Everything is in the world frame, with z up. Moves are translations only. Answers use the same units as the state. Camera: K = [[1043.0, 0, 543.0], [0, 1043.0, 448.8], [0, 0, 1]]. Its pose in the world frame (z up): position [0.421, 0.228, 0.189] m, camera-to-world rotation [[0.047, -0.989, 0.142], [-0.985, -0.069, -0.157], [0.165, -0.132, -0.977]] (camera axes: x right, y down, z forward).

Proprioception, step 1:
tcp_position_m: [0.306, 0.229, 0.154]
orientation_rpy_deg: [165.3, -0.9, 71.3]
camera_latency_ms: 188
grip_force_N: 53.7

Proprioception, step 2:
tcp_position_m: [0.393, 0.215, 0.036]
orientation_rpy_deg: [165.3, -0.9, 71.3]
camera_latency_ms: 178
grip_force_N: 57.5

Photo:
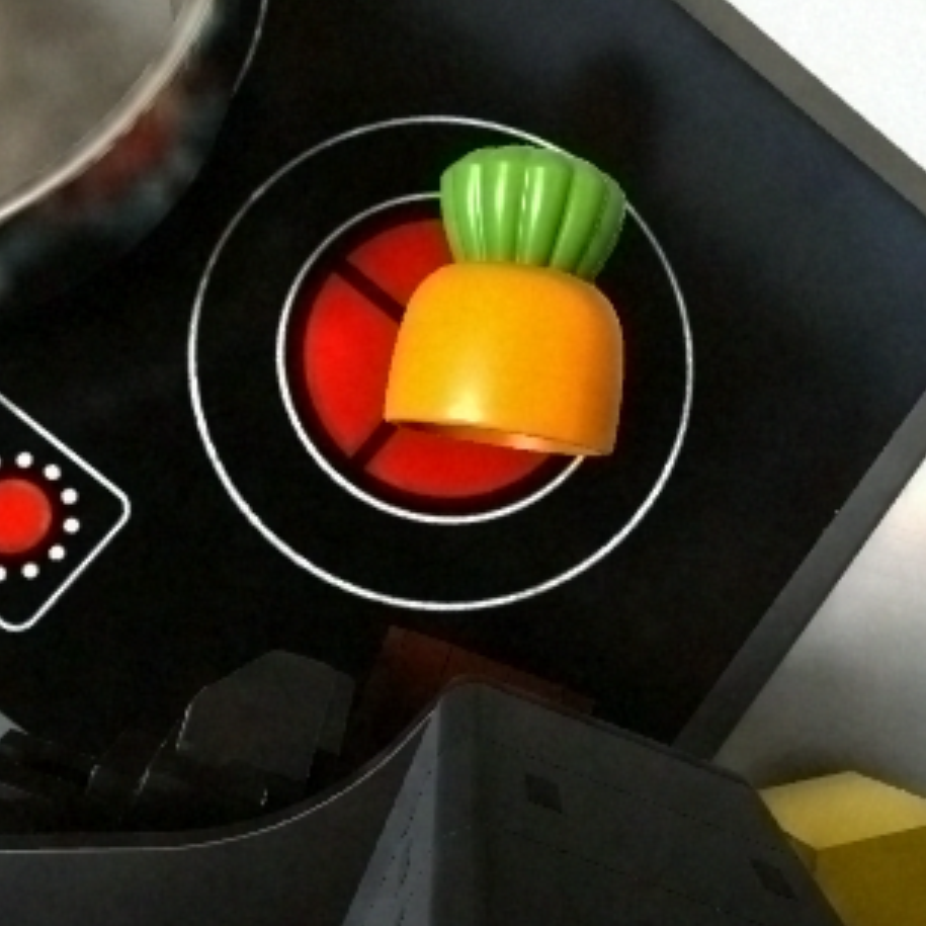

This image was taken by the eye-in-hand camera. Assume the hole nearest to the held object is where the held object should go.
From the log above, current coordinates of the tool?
[0.393, 0.215, 0.036]

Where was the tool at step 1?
[0.306, 0.229, 0.154]

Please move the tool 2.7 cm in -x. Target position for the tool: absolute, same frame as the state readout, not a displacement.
[0.366, 0.215, 0.036]
